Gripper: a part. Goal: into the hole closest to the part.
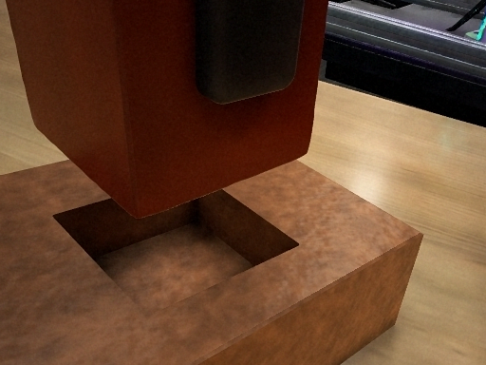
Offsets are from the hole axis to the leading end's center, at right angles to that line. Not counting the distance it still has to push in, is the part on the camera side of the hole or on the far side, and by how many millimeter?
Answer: On the camera side, 2 mm.
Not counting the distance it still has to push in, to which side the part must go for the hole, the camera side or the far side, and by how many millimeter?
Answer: To the far side, 2 mm.
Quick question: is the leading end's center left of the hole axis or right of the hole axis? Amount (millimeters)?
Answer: left, 1 mm
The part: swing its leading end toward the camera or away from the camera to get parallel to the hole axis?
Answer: toward
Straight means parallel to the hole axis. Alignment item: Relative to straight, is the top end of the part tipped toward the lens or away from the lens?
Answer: The top end is tipped 3° toward the lens.
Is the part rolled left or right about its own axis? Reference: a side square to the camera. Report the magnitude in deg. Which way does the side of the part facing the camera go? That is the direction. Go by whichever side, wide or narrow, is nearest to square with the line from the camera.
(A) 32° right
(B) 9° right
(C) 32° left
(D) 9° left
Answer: A
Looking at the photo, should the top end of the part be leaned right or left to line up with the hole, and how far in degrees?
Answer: Right, 2°
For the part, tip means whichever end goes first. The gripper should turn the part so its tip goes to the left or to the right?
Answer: So the tip goes to the left.
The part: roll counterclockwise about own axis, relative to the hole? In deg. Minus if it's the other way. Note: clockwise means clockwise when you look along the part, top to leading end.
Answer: 0
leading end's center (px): (173, 141)
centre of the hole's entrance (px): (178, 230)
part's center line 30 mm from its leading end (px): (167, 21)
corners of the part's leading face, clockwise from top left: (32, 127), (196, 87), (310, 156), (137, 224)
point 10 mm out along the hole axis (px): (178, 201)
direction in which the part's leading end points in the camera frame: [-0.11, 0.79, 0.60]
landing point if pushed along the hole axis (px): (173, 234)
